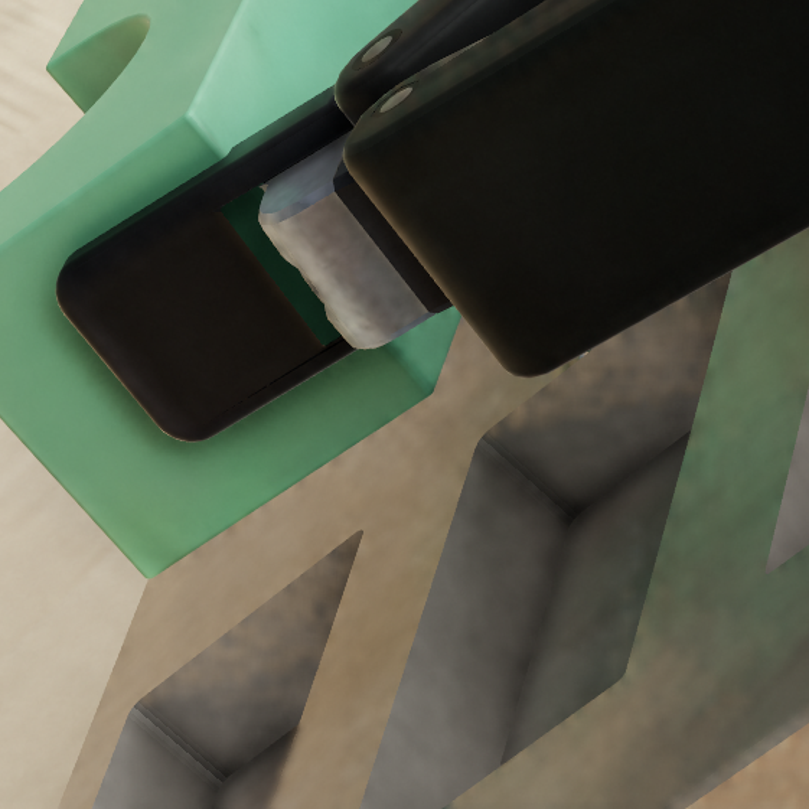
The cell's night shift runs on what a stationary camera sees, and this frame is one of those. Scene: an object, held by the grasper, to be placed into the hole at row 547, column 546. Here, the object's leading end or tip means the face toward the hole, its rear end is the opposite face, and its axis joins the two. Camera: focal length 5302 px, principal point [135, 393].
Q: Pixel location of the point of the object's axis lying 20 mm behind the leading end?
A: [242, 175]
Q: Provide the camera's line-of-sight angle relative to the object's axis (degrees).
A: 75
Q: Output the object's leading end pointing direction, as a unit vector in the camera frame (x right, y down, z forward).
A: [0.65, 0.72, 0.24]
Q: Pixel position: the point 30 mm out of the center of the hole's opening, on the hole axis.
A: [329, 354]
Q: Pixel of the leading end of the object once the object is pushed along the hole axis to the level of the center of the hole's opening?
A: [518, 451]
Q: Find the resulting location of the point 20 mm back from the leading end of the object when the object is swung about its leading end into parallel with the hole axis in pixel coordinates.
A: [226, 190]
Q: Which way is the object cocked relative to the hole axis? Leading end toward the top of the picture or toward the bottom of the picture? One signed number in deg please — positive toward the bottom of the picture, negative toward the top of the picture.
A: 6
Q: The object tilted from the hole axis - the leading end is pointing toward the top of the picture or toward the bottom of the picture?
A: down
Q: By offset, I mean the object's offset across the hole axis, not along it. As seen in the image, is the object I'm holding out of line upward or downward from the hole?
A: upward
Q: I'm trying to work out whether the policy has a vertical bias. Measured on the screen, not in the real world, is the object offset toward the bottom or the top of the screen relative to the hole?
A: Top
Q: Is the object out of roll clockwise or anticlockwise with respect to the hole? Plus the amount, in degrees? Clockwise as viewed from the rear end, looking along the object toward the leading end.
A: 4° anticlockwise
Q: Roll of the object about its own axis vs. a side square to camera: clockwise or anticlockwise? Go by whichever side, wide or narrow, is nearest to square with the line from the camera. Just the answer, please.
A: clockwise
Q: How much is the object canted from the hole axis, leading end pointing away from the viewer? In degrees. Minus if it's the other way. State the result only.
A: 0
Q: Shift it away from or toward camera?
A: Toward
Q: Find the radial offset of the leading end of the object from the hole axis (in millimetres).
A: 29.4
